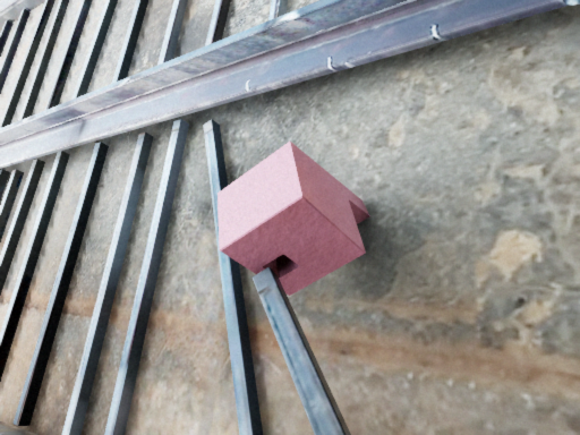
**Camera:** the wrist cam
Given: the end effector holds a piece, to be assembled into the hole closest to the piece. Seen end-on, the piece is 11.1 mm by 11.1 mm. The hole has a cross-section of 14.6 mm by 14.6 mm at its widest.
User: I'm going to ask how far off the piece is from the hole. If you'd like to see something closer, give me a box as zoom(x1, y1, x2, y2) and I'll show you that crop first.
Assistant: zoom(210, 220, 340, 350)
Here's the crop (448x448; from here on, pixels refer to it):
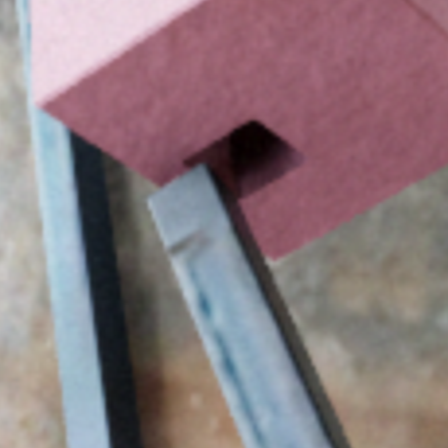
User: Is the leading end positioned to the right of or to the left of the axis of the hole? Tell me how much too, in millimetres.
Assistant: Left, 9.2 mm
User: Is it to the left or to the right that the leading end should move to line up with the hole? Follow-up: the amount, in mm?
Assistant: Right, 9.2 mm
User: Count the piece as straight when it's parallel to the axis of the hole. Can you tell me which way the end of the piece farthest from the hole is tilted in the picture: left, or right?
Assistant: Right
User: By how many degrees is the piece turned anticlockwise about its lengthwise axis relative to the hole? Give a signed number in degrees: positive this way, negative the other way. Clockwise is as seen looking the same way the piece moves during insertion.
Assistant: -13
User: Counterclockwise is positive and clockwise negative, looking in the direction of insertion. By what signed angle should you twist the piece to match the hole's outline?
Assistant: +13°
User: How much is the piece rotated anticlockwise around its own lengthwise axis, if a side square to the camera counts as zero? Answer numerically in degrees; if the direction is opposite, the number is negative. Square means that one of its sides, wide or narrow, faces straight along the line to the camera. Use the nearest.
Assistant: +12
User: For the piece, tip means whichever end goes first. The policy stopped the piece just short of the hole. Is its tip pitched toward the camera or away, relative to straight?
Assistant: Its tip is pitched away from the camera.
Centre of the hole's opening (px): (245, 161)
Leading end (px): (191, 197)
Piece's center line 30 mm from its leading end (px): (253, 340)
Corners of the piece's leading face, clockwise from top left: (143, 197), (205, 158), (237, 197), (177, 234)
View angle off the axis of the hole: 52°
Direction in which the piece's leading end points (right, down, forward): [-0.33, -0.57, 0.75]
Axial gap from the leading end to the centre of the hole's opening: 4.1 mm
